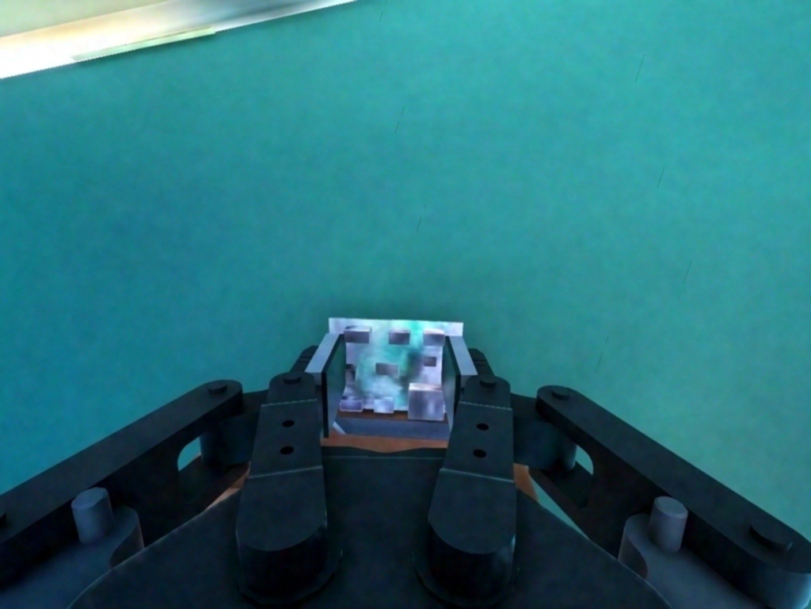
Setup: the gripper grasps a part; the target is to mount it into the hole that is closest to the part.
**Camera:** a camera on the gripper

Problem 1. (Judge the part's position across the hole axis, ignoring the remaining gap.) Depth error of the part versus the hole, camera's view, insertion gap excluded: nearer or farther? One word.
farther

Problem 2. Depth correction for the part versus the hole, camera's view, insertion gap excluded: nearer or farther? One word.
nearer

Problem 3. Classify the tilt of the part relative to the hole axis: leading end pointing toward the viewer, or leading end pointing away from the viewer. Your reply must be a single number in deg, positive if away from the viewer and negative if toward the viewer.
0

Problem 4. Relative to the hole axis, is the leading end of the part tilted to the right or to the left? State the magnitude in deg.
1° right

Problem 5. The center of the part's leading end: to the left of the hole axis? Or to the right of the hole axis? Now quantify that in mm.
4 mm left

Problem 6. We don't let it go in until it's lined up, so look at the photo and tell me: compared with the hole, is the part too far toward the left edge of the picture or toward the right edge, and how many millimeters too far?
Toward the left edge, 4 mm
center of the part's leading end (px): (393, 414)
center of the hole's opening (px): (402, 428)
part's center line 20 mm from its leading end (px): (394, 367)
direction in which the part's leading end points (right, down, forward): [-0.02, 0.97, 0.24]
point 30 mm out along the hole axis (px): (405, 355)
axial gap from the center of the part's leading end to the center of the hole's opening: 2 mm
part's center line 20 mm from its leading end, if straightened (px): (394, 367)
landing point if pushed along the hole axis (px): (393, 418)
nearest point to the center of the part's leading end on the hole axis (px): (402, 424)
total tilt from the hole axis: 1°
